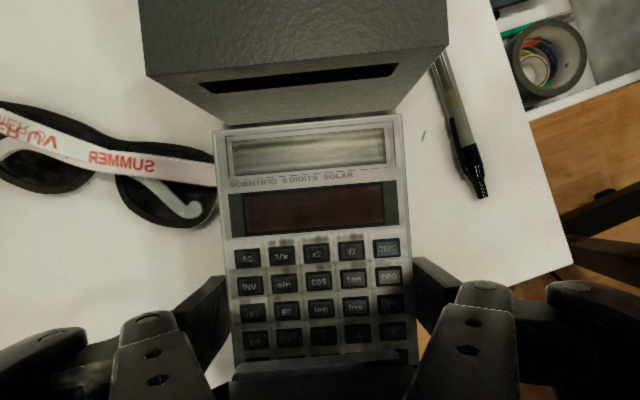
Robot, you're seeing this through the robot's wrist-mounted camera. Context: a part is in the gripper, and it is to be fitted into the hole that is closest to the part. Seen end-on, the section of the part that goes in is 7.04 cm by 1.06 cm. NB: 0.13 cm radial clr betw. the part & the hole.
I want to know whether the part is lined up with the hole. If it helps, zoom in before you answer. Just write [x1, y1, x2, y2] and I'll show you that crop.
[110, 10, 500, 400]
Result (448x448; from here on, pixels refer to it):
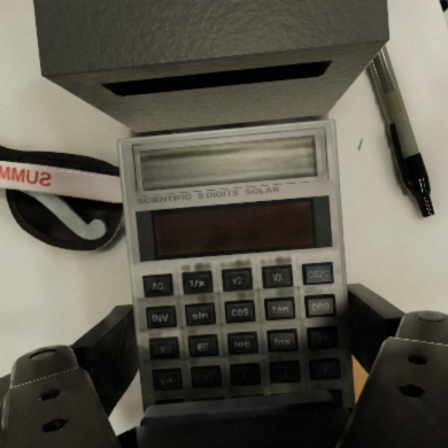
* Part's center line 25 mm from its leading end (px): x=231, y=207
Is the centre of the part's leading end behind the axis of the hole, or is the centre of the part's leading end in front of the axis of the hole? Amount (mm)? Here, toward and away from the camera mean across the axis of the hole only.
Behind, 0.1 mm
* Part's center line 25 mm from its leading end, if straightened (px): x=232, y=207
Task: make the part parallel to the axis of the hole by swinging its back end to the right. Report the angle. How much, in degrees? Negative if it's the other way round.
0
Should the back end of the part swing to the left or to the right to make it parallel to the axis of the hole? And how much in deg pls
0°
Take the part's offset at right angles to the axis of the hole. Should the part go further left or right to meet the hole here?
left
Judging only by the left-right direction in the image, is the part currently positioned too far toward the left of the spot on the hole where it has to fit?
No
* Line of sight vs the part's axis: 78°
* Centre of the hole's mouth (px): x=217, y=79
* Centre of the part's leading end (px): x=225, y=132
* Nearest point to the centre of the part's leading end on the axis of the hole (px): x=221, y=132
